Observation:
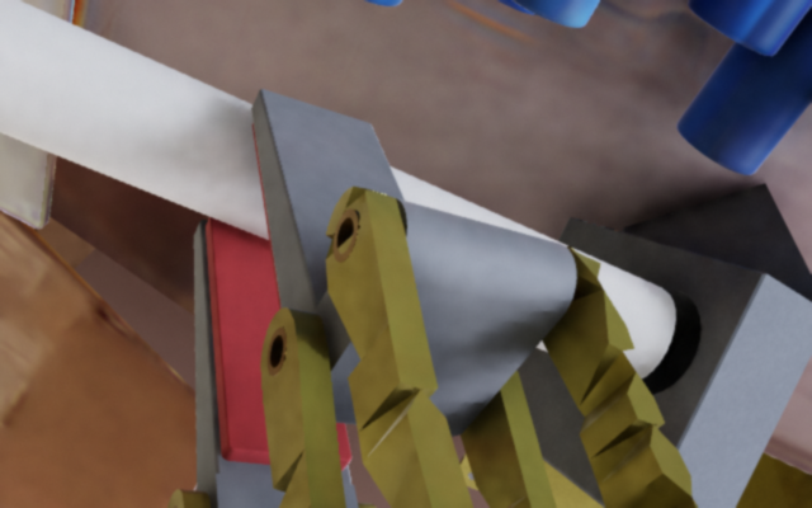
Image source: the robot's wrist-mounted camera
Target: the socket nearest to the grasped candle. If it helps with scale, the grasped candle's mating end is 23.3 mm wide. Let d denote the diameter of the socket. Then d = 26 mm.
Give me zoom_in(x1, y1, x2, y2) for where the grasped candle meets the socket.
zoom_in(540, 260, 760, 480)
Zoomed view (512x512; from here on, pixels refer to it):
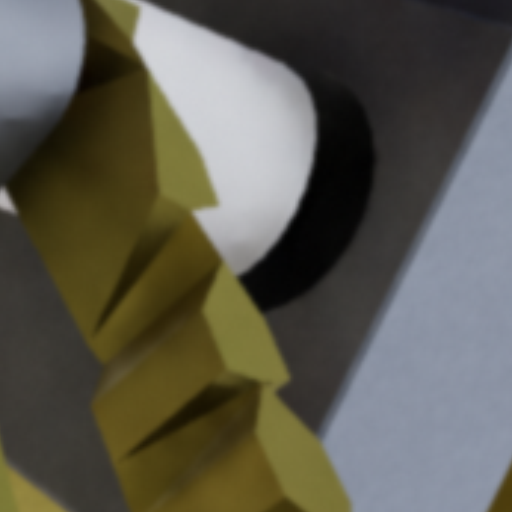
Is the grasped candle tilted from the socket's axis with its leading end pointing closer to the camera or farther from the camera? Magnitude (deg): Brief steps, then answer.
If it were straight, the grasped candle would be seen about 46° from end-on
It's seen about 57° from end-on
Its tail end leans 57 - 46 = 11° farther from the camera, so its leading end points closer to the camera
Answer: Closer, 11 degrees
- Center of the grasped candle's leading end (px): [239, 175]
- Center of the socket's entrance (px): [262, 188]
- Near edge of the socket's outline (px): [354, 235]
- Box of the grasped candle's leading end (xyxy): [165, 64, 321, 287]
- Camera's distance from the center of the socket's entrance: 19.9 cm
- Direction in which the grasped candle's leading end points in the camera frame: [0.89, 0.37, 0.28]
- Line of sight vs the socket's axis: 45 degrees
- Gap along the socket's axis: 2.9 mm
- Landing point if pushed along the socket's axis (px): [259, 185]
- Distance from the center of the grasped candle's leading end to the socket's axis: 0.6 mm
